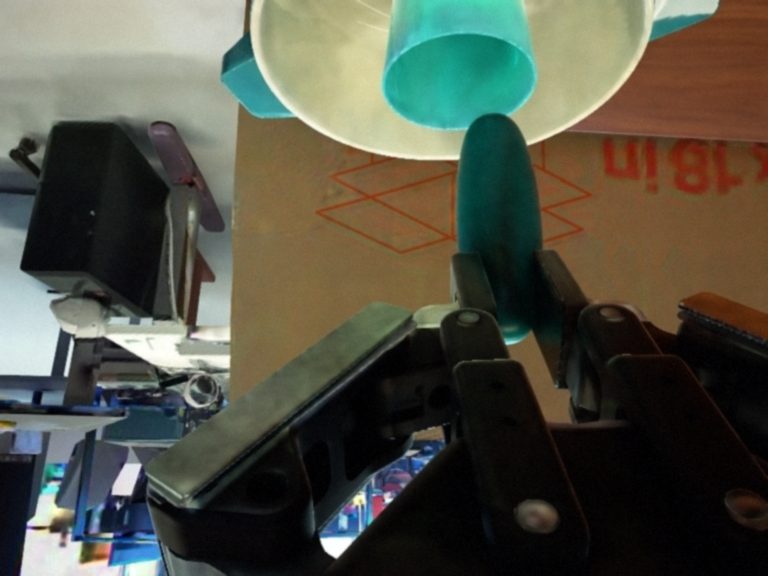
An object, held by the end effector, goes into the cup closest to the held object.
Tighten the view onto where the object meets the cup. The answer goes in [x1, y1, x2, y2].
[250, 40, 640, 430]
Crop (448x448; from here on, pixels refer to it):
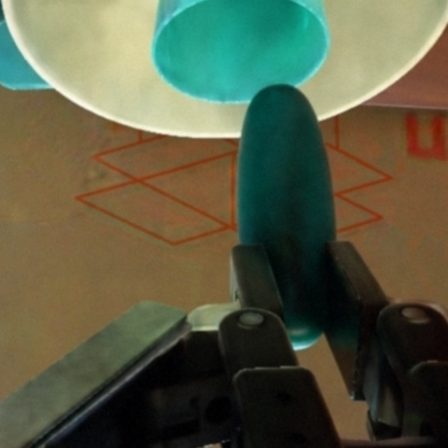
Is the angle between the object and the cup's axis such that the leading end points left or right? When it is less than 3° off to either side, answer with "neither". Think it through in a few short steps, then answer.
Leading end at x=277, y=90
50 mm back along its center line: x=287, y=266
If it were straight, that would be at x=286, y=265
The difference has a component of 1.4 px right
At about 4.15 px/mm, that's 1.4 / 4.15 = 0.3 mm
Its back end leans asin(0.3 / 50) = 0° that way
So: neither
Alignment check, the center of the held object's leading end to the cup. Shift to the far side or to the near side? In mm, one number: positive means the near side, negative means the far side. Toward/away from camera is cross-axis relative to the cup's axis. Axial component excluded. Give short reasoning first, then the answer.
Leading end at x=277, y=90, cup at x=239, y=53
Gap along the axis ≈ 13.0 mm
Pushed straight in, it lands at x=275, y=50
Its miss has a component of 0.2 px to the near side
Scale that way ≈ 2.29 px/mm
Offset = 0.2 / 2.29 = 0.1 mm
So: -0.1
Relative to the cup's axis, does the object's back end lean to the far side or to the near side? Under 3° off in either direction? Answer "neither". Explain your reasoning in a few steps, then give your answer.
Leading end at x=277, y=90
50 mm back along its center line: x=287, y=266
If it were straight, that would be at x=286, y=265
The difference has a component of 0.8 px to the far side
At about 1.43 px/mm, that's 0.8 / 1.43 = 0.6 mm
Its back end leans asin(0.6 / 50) = 1° that way, so its leading end points to the near side
So: neither
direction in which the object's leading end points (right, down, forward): [0.01, -0.95, 0.32]
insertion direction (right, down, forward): [0.01, -0.94, 0.33]
